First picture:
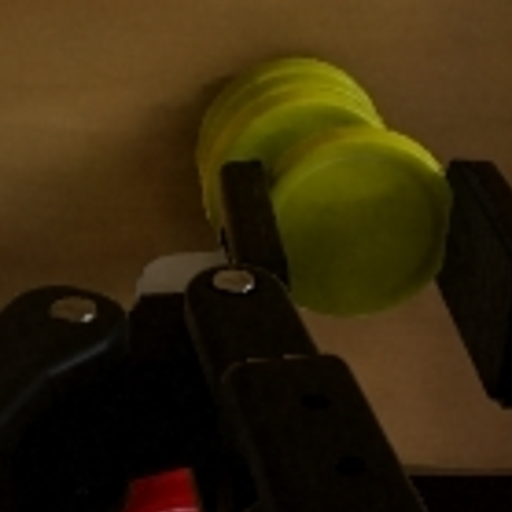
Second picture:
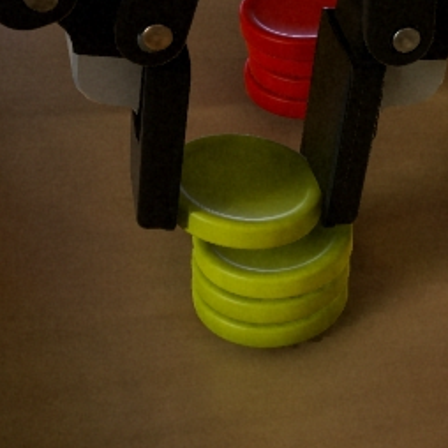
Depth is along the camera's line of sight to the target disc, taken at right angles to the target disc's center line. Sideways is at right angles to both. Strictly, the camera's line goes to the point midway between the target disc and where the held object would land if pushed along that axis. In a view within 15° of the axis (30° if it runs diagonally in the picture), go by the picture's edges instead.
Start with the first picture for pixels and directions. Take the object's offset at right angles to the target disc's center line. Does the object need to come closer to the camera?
Yes.
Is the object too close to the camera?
No.
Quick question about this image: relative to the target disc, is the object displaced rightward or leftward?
It's displaced rightward.
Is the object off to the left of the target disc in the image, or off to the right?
It's off to the right.
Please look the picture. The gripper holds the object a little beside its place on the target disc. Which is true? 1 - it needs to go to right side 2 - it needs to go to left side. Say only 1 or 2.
2
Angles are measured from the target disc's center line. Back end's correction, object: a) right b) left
a
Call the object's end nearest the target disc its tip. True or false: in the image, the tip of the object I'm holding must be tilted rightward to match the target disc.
False
